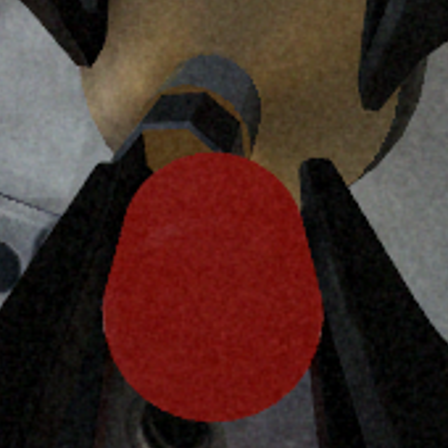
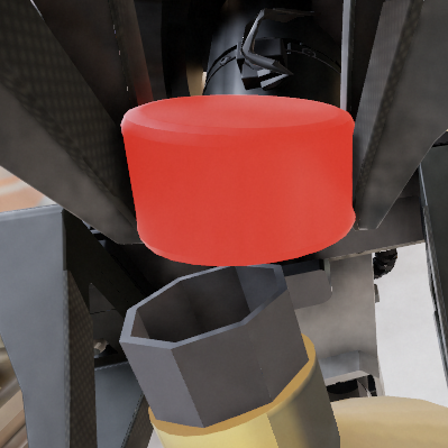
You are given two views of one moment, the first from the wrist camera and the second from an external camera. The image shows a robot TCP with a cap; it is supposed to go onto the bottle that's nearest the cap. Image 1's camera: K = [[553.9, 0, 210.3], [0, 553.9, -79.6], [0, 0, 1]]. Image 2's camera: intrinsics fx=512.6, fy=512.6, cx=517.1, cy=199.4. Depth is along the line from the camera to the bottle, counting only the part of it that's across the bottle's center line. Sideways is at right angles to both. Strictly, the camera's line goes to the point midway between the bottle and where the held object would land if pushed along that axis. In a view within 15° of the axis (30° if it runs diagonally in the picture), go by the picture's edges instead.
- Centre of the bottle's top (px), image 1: (171, 182)
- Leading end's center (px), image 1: (213, 234)
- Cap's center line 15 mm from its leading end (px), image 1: (212, 297)
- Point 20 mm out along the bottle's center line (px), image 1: (140, 246)
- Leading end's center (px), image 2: (256, 227)
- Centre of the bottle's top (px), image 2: (208, 299)
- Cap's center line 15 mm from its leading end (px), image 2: (249, 140)
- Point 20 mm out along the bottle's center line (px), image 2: (169, 192)
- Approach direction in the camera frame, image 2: [0.07, 0.92, 0.39]
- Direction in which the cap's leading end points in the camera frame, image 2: [-0.09, 0.94, 0.32]
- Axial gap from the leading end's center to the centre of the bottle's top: 11.8 mm
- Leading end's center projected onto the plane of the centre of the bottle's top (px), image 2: (274, 287)
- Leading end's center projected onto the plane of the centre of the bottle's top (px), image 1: (224, 197)
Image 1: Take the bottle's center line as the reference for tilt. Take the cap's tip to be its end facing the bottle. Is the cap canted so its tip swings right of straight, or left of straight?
Left
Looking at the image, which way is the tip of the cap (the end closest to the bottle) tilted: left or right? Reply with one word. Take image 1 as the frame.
left
